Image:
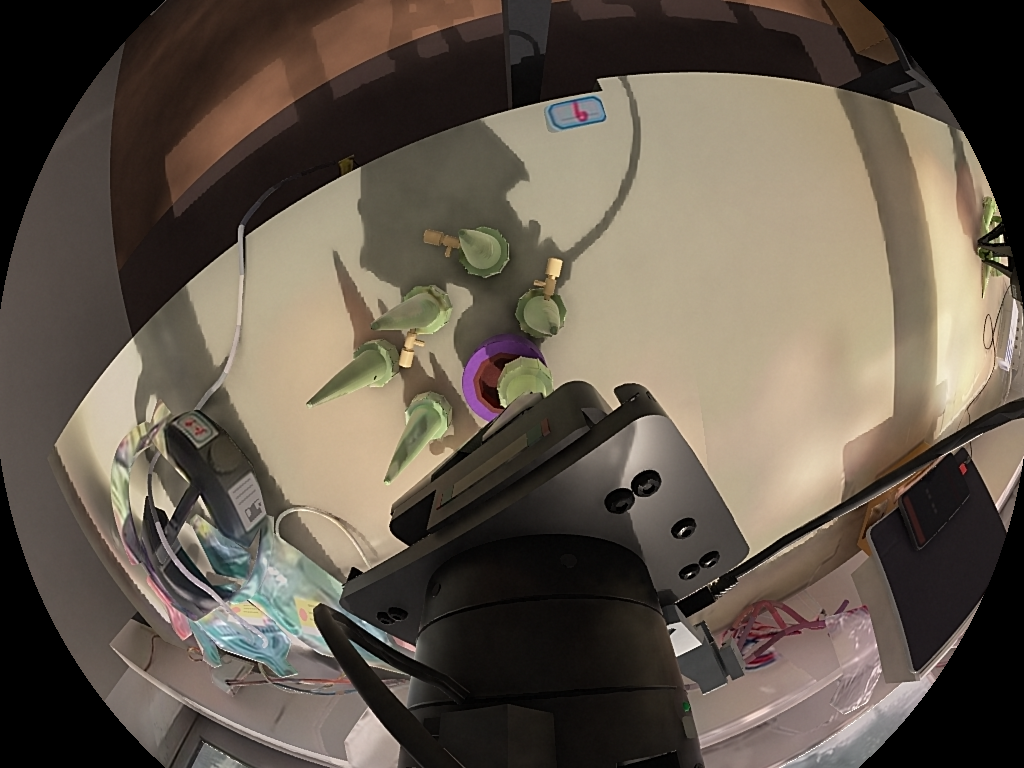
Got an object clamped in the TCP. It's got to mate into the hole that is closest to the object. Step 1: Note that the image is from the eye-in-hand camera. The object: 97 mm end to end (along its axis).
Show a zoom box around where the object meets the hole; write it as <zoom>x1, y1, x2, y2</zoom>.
<zoom>420, 290, 570, 440</zoom>
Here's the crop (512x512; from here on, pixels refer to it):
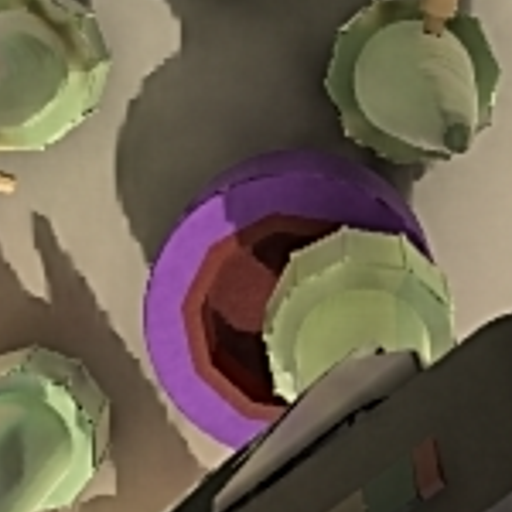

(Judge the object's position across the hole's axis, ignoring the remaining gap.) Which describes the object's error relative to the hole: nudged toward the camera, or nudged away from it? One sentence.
It's nudged toward the camera.

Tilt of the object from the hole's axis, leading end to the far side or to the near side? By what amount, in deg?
Near side, 7°

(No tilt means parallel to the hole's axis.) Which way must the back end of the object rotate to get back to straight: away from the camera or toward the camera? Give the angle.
Toward the camera, 7°
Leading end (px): [360, 313]
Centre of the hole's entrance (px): [293, 323]
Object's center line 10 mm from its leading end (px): [361, 337]
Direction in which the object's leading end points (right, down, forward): [0.01, -0.39, 0.92]
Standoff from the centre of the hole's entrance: 5 mm
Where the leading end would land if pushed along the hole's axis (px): [359, 306]
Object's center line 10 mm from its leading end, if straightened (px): [361, 330]
